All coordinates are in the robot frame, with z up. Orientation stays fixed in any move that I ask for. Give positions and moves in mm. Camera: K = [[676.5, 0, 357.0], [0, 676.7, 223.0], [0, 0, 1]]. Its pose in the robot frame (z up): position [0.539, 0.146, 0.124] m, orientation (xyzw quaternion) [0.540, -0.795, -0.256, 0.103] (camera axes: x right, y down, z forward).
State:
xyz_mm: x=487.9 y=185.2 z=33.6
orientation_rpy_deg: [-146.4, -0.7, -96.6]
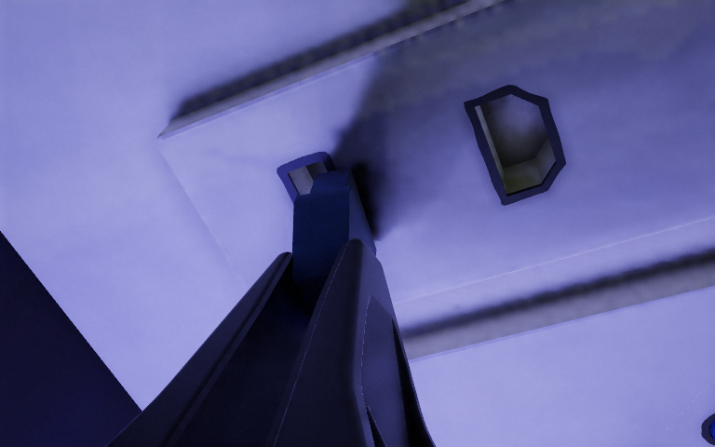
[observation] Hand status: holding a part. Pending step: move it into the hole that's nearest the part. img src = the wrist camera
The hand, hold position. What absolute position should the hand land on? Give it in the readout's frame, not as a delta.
x=487.9 y=185.2 z=33.6

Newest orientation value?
[-146.4, -0.7, -96.6]

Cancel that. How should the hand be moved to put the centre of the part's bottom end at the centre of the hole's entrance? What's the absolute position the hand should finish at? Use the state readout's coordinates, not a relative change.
x=489.0 y=189.4 z=31.4
